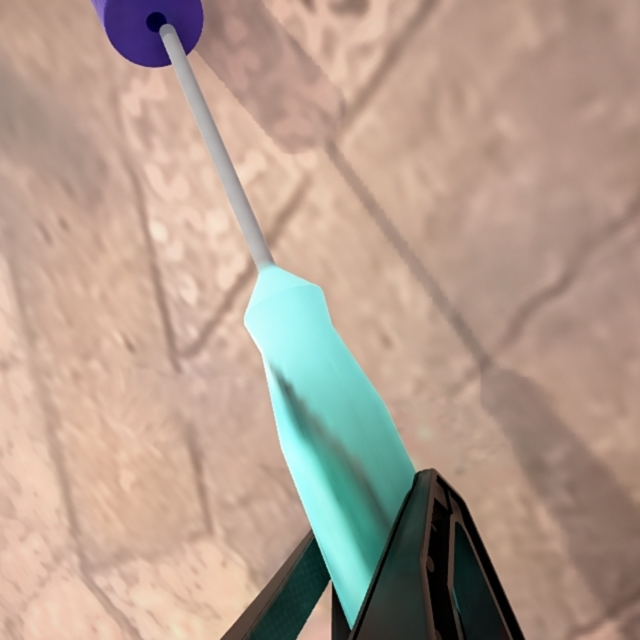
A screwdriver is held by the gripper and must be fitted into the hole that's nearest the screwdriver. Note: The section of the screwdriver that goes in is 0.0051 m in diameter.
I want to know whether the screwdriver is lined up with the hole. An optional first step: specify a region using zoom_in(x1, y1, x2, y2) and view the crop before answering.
zoom_in(100, 0, 210, 110)
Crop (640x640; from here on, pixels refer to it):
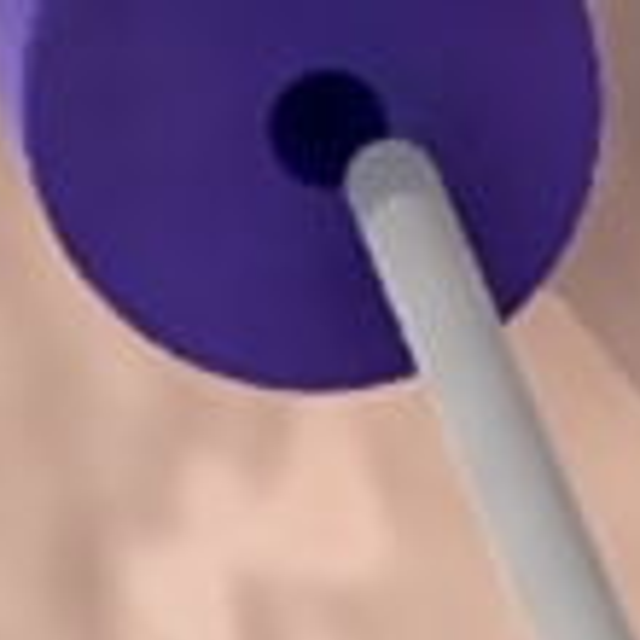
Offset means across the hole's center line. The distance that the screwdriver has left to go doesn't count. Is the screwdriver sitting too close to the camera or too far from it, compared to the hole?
Too far
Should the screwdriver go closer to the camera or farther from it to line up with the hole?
Closer
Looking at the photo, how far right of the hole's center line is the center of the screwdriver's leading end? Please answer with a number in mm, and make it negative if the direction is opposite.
1.7
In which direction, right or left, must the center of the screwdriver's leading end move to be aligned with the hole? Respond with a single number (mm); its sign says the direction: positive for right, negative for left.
-1.7
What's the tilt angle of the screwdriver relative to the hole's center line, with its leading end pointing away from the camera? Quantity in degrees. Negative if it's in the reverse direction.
-4
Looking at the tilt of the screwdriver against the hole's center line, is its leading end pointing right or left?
right
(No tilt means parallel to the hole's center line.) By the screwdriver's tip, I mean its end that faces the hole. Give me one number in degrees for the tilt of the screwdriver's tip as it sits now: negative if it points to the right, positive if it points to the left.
-4°
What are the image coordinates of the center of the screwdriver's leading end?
(391, 182)
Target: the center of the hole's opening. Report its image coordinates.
(329, 130)
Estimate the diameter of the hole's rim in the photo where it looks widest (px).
122 px
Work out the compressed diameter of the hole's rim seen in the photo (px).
119 px
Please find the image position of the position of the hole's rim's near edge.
(299, 76)
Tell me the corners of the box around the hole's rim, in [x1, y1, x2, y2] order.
[267, 68, 389, 190]
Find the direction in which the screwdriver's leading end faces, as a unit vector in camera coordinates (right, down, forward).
[-0.39, -0.87, 0.30]
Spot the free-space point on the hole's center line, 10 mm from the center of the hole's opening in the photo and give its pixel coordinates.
(387, 237)
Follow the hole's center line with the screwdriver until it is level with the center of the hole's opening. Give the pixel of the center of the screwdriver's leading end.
(372, 148)
